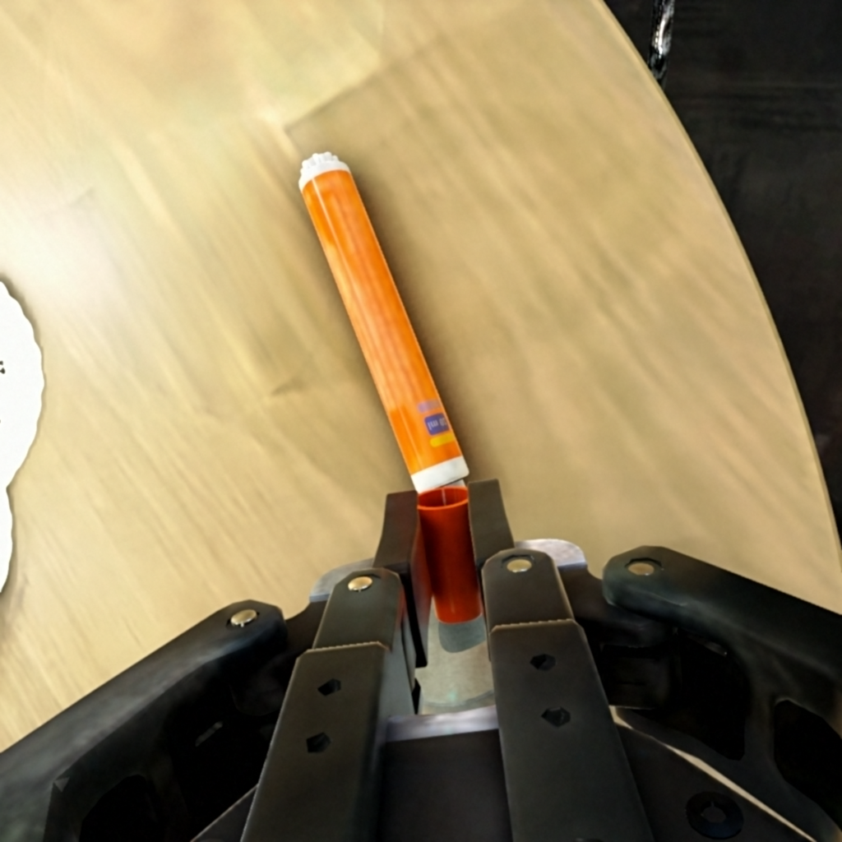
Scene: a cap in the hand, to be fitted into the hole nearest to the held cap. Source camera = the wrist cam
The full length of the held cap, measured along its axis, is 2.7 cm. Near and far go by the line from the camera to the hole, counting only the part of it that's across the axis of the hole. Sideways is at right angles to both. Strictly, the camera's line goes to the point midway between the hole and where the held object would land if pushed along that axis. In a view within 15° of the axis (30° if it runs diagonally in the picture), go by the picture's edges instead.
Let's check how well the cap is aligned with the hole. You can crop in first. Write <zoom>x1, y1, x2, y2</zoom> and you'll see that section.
<zoom>330, 420, 600, 690</zoom>
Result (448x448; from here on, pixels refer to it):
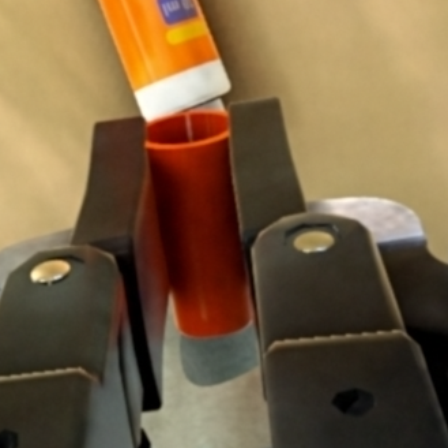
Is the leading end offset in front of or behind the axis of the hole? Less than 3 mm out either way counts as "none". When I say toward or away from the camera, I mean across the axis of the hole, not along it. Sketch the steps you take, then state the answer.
Leading end at (214, 319), hole at (228, 335)
Gap along the axis ≈ 5.3 mm
Pushed straight in, it lands at (232, 343)
Its miss has a component of 8.7 px toward the viewer
Scale that way ≈ 5.04 px/mm
Offset = 8.7 / 5.04 = 1.7 mm
Answer: none
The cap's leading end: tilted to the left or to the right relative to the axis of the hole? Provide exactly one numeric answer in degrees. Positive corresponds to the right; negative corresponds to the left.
-25
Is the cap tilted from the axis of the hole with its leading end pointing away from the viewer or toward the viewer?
toward
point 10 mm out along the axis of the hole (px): (195, 289)
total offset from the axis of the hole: 1.7 mm
